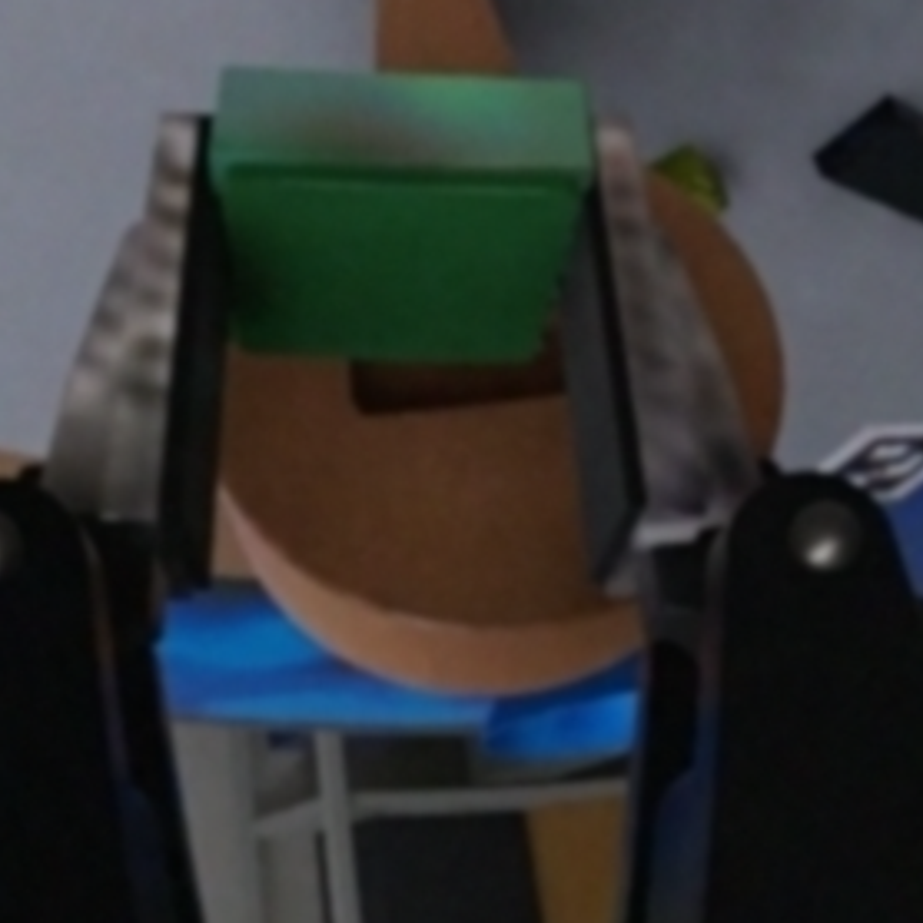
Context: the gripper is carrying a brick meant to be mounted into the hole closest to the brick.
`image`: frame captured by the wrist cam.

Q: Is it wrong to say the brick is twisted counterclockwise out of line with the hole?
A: Yes
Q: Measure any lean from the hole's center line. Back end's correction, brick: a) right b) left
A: b
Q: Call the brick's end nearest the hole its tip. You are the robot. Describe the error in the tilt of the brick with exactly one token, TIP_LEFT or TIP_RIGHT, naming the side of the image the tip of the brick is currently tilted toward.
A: TIP_LEFT
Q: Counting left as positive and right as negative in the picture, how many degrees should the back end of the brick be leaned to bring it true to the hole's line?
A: 4°
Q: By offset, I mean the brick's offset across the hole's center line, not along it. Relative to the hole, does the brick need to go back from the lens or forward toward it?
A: Back from the lens, 10 mm.
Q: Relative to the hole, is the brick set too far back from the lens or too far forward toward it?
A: Too far forward toward the lens, 10 mm.
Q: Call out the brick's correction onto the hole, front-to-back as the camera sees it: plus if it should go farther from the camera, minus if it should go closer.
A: +10 mm
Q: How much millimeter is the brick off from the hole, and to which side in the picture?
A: 12 mm to the left
